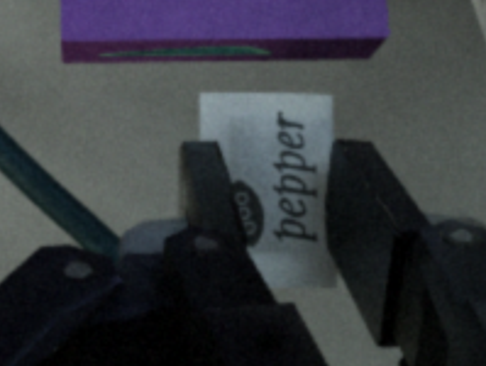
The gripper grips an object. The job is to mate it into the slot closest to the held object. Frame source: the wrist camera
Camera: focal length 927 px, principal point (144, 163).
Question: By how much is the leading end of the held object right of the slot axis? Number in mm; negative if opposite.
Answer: 14.9
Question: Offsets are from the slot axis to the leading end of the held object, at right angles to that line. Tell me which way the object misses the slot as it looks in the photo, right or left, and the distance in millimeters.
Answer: Right, 14.9 millimeters
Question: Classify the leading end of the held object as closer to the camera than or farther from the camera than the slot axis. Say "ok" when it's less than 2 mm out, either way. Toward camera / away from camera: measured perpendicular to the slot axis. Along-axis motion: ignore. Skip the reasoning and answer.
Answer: farther
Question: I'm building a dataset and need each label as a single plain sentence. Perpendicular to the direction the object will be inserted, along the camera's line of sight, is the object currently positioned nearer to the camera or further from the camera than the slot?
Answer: It is positioned further from the camera.
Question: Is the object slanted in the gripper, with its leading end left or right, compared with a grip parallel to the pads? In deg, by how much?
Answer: 1° right
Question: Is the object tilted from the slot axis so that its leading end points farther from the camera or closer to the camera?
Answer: closer
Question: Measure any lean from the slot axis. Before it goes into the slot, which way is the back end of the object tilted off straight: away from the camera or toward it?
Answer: The back end is tilted 6° away from the camera.
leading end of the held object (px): (266, 93)
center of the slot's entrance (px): (186, 50)
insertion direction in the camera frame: [-0.04, -0.97, 0.26]
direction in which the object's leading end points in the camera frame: [0.00, -0.99, 0.14]
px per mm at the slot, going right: 5.3
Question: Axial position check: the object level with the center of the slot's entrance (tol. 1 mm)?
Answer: no
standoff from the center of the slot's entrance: 6.4 mm
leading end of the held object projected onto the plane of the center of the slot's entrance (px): (264, 63)
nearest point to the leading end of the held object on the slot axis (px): (188, 82)
